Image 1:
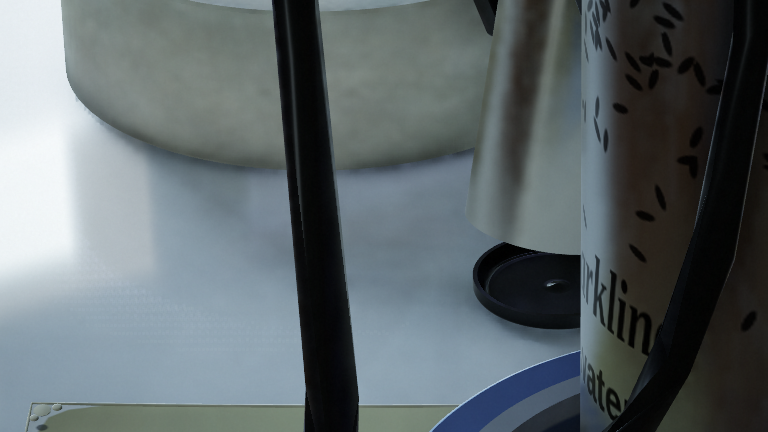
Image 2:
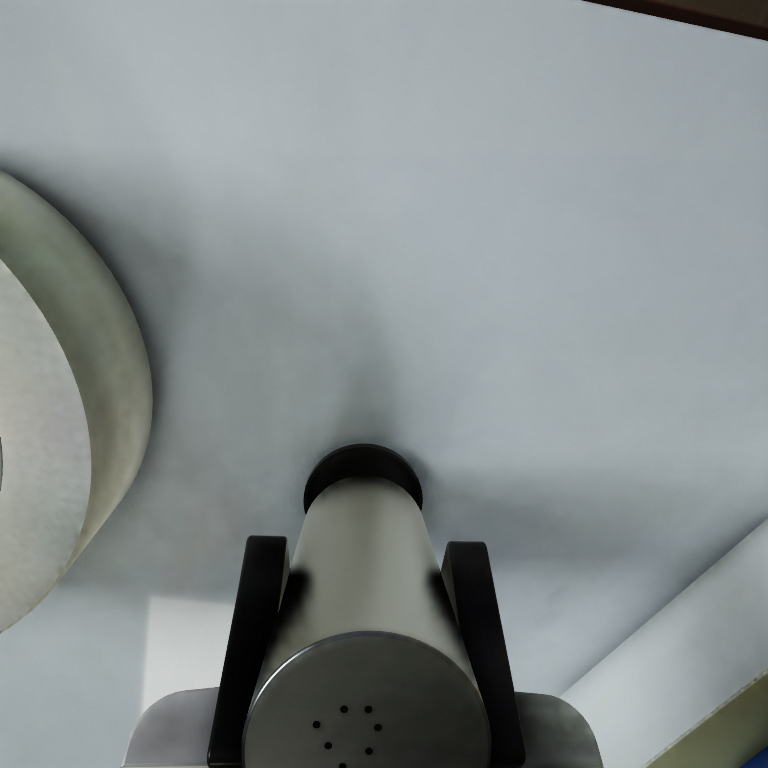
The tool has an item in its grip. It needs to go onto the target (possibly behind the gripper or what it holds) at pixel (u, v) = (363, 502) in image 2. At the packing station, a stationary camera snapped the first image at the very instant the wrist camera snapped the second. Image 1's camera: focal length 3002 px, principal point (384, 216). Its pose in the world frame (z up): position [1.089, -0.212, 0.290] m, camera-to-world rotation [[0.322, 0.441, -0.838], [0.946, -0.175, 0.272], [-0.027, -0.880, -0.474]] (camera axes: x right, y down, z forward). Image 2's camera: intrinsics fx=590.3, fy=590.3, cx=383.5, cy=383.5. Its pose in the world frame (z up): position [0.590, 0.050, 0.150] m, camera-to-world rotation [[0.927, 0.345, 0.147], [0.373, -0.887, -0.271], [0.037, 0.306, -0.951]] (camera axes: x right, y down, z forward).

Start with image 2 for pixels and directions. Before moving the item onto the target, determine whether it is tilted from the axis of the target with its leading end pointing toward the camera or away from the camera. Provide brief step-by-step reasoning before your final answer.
If it were straight, the item would be seen about 32° from end-on
It's seen about 20° from end-on
Its back end leans 32 - 20 = 12° toward the camera, so its leading end points away from the camera
Answer: away
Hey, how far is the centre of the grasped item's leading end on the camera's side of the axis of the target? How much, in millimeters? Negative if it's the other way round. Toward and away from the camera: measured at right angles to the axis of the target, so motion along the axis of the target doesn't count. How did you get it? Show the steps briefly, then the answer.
Image 2: leading end at (364, 535), target at (363, 502)
Image 1: leading end at (546, 223), target at (557, 273)
Let g be the gap along the axis, d the offset away from image 2's camera, and s the offset to the right in image 2
s ≈ 0.1 mm
In image 2 it looks 8.4 mm out along the axis: 0.49 g + 0.87 d = 8.4
In image 1 it looks 9.5 mm out along the axis: 0.87 g - 0.34 d - 0.36 s = 9.5
Solving: g = 12.1 mm, d = 2.9 mm
Answer: -2.9
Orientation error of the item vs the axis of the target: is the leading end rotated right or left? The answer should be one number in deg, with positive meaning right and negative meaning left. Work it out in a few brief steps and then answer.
Leading end at (364, 535)
50 mm back along its center line: (365, 637)
If it were straight, that would be at (365, 692)
The difference has a component of 0.7 px right
At about 5.75 px/mm, that's 0.7 / 5.75 = 0.1 mm
Its back end leans asin(0.1 / 50) = 0° that way
Answer: 0
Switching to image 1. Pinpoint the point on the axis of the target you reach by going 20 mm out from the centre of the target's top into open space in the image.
(557, 181)
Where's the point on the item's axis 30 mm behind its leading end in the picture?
(571, 74)
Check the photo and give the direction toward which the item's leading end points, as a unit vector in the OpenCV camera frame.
[-0.14, 0.93, 0.34]
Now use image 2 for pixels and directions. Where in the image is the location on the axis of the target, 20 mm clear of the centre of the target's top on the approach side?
(363, 543)
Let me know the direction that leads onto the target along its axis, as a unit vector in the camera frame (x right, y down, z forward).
[-0.04, -0.31, 0.95]
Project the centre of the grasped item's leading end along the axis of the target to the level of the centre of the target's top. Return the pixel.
(363, 511)
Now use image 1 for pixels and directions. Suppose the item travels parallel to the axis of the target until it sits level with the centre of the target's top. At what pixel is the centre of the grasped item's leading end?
(546, 278)
